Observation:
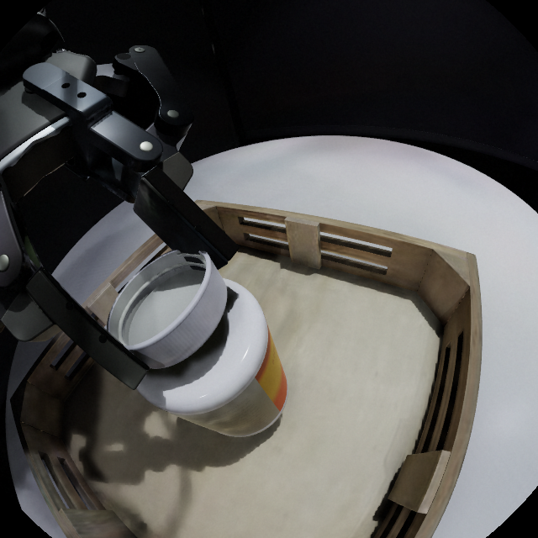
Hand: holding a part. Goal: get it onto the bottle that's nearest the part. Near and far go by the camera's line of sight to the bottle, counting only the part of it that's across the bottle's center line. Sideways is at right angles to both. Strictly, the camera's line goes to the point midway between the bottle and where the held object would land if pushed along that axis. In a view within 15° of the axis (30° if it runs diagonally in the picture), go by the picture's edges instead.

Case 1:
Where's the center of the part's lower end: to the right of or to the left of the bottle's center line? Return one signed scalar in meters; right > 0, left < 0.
+0.001
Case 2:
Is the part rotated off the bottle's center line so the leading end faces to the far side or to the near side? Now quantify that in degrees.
near side, 9 degrees
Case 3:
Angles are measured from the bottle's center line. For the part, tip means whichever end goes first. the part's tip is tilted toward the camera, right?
yes
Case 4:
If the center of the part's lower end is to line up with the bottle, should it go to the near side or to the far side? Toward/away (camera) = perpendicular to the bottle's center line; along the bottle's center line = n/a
near side
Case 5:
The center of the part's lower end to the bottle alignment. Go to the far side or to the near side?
near side
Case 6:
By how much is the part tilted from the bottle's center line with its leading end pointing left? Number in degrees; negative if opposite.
-5
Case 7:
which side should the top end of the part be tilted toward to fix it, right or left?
right
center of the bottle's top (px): (184, 330)
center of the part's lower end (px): (174, 314)
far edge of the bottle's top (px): (155, 293)
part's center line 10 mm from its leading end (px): (155, 294)
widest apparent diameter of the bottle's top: 145 px
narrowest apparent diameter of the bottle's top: 115 px
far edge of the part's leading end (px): (157, 291)
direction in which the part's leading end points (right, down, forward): [0.34, 0.71, 0.62]
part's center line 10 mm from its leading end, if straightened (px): (159, 294)
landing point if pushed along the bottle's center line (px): (184, 327)
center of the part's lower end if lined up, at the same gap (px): (173, 317)
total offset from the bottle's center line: 0.001 m
